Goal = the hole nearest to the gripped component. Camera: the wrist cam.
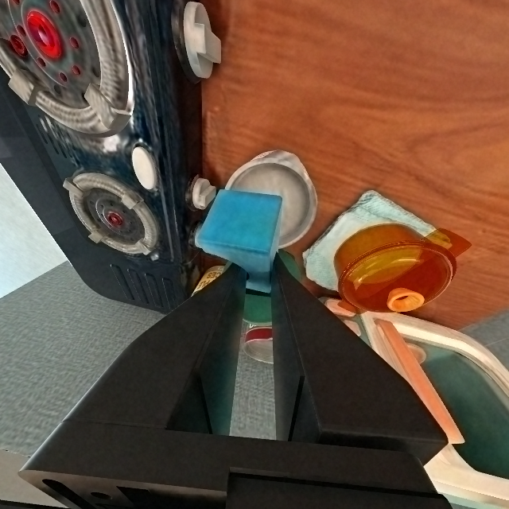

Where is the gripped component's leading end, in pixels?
[254, 270]
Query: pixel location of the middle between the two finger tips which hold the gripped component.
[260, 259]
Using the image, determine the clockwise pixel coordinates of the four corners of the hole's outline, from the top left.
[246, 261], [279, 265], [276, 298], [239, 293]
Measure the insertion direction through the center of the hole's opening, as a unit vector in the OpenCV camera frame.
[0.10, 0.47, 0.88]
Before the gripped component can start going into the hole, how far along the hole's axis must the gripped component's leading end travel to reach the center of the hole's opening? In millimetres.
Unclear from this far: about 7 to 23 mm. A closer look would help.
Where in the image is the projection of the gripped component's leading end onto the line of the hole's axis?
[258, 269]
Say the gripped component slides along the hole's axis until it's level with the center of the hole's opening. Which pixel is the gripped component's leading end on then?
[256, 279]
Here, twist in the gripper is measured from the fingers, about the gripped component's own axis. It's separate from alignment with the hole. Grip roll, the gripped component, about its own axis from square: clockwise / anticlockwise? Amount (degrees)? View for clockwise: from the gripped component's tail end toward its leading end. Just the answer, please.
Clockwise, 11.2°
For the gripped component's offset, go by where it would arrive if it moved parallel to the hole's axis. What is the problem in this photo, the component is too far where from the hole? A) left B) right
A
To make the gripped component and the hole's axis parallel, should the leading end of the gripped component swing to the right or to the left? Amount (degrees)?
Right, 0.1°
